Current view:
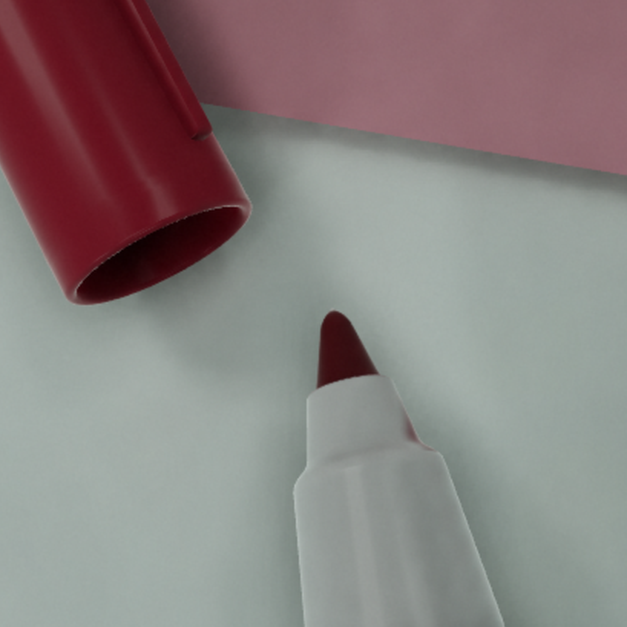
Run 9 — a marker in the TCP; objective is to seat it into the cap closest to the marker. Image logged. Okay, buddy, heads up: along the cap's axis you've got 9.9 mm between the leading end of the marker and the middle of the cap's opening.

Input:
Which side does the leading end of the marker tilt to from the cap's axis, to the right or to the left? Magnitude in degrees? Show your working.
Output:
Leading end at (331, 307)
20 mm back along its center line: (392, 586)
If it were straight, that would be at (463, 559)
The difference has a component of 77.3 px to the left
At about 14.62 px/mm, that's 77.3 / 14.62 = 5.3 mm
Its back end leans asin(5.3 / 20) = 15° that way, so its leading end points to the right
Answer: Right, 15°

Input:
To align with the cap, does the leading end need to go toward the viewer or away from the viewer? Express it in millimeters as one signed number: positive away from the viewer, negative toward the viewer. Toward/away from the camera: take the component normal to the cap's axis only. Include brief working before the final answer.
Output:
Leading end at (331, 307), cap at (161, 256)
Gap along the axis ≈ 9.9 mm
Pushed straight in, it lands at (266, 182)
Its miss has a component of 16.2 px toward the viewer
Scale that way ≈ 3.5 px/mm
Offset = 16.2 / 3.5 = 4.6 mm
Answer: 4.6

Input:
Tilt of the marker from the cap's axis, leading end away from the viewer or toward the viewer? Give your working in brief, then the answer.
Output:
If it were straight, the marker would be seen about 83° from end-on
It's seen about 71° from end-on
Its back end leans 83 - 71 = 12° toward the viewer, so its leading end points away from the viewer
Answer: Away

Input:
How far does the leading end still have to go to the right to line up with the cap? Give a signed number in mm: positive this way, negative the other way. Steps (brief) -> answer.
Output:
Leading end at (331, 307), cap at (161, 256)
Gap along the axis ≈ 9.9 mm
Pushed straight in, it lands at (266, 182)
Its miss has a component of 126.7 px to the right
Scale that way ≈ 13.75 px/mm
Offset = 126.7 / 13.75 = 9.2 mm
Answer: -9.2
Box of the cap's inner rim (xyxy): [78, 208, 243, 301]
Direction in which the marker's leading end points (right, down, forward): [-0.20, -0.96, 0.20]
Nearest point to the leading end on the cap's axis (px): (223, 373)
